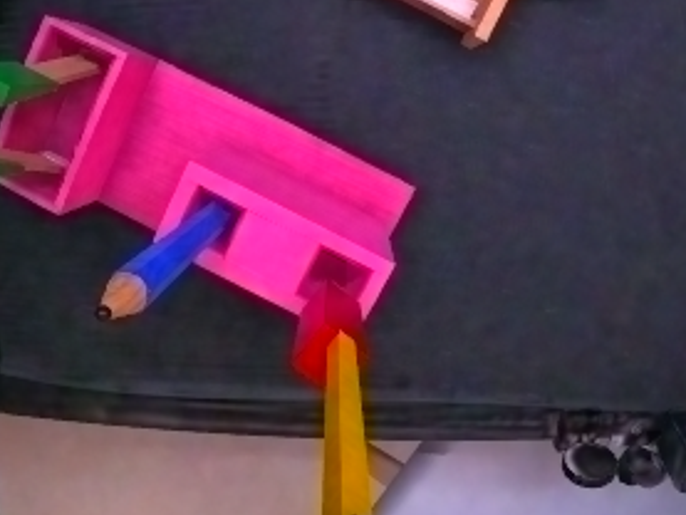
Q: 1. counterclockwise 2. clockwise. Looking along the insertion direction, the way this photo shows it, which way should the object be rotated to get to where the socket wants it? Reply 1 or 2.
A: 1
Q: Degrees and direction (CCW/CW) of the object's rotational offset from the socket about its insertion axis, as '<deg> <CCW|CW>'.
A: 11 CW
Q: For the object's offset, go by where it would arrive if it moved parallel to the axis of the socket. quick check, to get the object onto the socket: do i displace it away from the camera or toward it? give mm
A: toward the camera, 5 mm
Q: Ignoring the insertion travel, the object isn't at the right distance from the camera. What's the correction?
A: Bring it closer to the camera.
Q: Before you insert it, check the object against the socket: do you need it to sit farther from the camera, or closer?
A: Closer
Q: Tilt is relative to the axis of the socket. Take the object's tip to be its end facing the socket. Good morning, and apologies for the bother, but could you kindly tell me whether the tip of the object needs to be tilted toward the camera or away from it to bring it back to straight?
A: Toward
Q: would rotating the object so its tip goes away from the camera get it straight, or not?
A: no
